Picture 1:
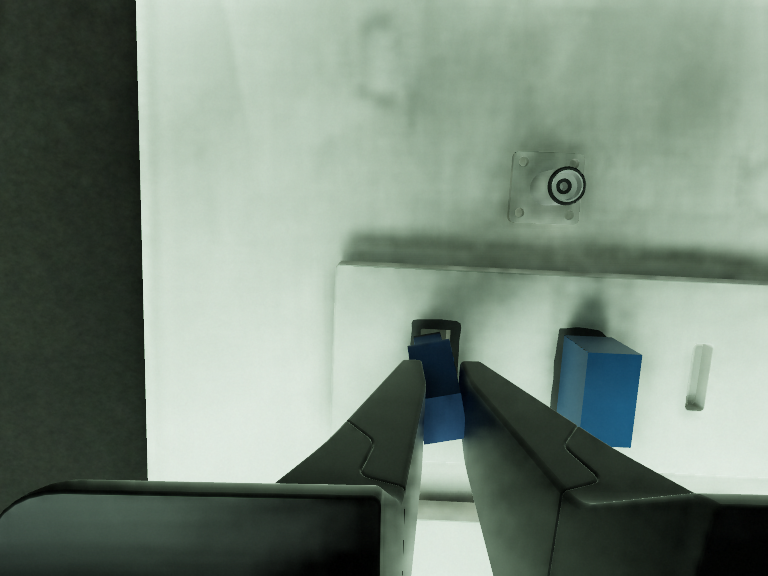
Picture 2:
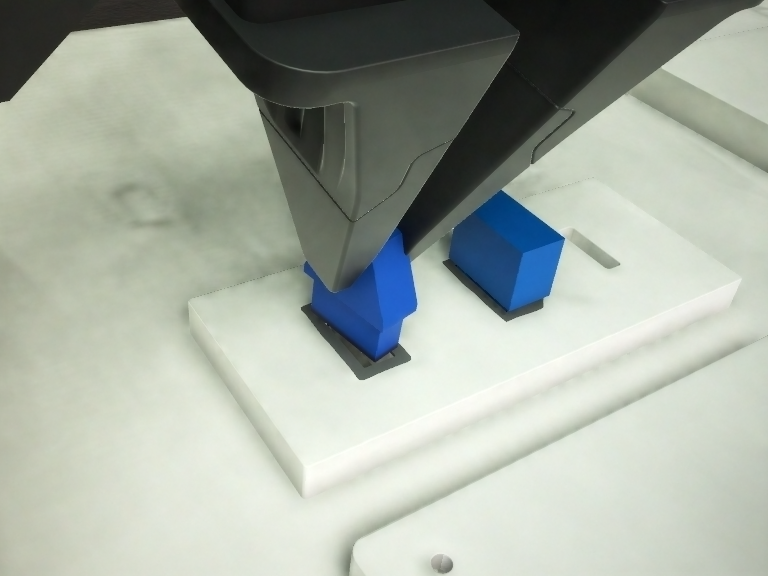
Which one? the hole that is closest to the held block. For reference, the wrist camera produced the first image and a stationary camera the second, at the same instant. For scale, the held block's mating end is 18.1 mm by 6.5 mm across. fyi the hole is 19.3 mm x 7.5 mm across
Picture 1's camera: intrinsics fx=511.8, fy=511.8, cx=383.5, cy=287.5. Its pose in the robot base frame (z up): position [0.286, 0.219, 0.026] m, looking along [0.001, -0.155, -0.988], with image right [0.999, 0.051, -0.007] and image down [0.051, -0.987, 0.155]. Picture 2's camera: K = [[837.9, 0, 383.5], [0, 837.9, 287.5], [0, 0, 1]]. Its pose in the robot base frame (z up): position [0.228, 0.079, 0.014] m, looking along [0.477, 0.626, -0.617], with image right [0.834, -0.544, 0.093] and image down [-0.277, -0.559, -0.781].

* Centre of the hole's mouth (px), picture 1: (433,367)
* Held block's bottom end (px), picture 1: (432,368)
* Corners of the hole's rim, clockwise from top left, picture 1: (420,328), (451,329), (445,404), (415,403)
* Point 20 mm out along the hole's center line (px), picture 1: (441,396)
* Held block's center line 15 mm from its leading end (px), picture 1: (437,395)
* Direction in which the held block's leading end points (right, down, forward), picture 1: [0.02, -0.23, 0.97]
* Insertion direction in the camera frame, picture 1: [0.01, -0.15, 0.99]
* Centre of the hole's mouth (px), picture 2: (354,332)
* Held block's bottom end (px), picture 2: (353,328)
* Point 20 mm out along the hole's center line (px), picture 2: (361,251)
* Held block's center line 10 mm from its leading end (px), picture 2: (359,291)
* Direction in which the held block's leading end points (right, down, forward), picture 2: [-0.13, 0.73, 0.67]
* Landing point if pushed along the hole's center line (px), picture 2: (353,333)
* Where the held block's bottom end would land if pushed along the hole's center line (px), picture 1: (432,367)

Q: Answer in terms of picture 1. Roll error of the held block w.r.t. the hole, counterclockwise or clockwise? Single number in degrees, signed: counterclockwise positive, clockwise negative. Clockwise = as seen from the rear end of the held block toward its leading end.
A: 13.5

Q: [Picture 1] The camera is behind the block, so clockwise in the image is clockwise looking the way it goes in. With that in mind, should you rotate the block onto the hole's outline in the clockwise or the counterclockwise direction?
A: Rotate it in the clockwise direction.

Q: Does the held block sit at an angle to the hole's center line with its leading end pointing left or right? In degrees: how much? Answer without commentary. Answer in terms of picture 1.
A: 2.0° right

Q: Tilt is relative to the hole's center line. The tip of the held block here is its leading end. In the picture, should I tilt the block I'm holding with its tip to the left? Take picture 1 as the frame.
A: Yes

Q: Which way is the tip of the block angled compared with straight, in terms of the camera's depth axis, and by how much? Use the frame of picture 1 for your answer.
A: Toward the camera, 4.1°

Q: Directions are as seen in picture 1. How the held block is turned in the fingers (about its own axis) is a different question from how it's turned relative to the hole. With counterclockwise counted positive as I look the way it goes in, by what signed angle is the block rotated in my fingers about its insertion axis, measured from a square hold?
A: 11.5°
